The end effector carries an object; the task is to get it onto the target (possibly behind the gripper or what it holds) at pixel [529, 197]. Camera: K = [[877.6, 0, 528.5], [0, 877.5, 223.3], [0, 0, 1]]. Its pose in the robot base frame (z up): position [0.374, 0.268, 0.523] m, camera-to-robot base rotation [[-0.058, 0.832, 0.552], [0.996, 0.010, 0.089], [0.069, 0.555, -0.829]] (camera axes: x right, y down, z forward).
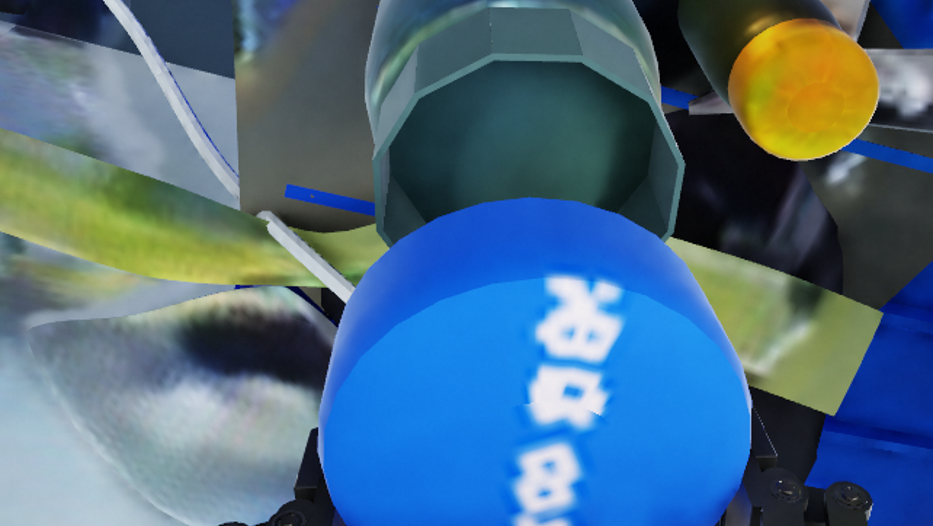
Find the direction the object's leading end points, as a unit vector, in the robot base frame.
[0.12, 0.01, -0.99]
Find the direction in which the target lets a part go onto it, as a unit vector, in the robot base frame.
[0.00, 0.00, -1.00]
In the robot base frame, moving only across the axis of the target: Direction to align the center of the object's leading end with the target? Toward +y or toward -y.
+y
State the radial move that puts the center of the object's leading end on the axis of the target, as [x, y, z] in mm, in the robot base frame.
[-18.7, 1.5, 0.0]
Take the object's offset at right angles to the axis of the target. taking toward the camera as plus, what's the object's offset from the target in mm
-18.2 mm
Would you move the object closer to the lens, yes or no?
Yes
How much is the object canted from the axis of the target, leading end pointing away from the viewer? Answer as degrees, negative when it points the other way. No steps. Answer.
+7
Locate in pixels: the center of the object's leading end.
(526, 367)
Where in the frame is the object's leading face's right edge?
(715, 344)
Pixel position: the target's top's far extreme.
(541, 318)
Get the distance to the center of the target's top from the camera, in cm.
18.7 cm
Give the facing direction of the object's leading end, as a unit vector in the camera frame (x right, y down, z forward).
[-0.06, -0.45, 0.89]
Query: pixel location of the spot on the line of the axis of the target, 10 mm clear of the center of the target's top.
(532, 223)
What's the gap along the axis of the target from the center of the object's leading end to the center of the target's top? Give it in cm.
3.21 cm
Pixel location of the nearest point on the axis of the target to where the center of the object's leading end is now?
(541, 291)
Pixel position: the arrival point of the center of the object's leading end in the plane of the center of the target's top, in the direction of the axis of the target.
(517, 268)
